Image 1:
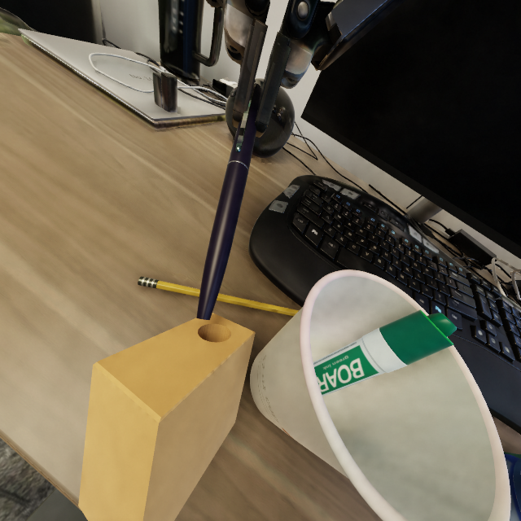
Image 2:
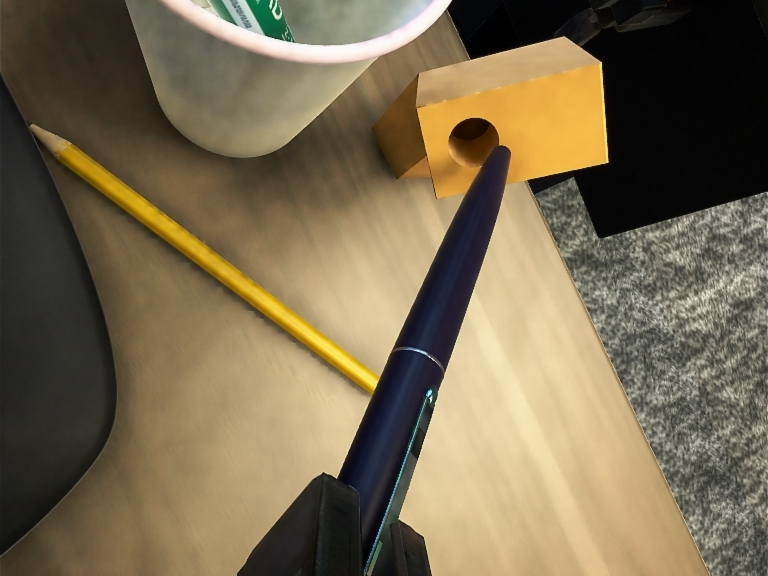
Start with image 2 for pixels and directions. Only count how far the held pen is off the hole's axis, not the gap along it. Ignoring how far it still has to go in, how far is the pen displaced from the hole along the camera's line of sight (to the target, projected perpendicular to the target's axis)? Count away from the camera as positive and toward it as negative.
+2.7 mm
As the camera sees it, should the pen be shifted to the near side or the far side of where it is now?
the near side
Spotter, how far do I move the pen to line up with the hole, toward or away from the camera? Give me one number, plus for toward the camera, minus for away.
+2.7 mm
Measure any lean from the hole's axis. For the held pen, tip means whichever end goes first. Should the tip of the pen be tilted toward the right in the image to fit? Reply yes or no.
no
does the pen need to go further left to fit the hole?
yes
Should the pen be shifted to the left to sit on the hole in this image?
Yes
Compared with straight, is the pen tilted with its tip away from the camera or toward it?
It's tilted with its tip toward the camera.
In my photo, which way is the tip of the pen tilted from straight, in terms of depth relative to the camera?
Toward the camera
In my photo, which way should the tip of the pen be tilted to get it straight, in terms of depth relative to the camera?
Away from the camera
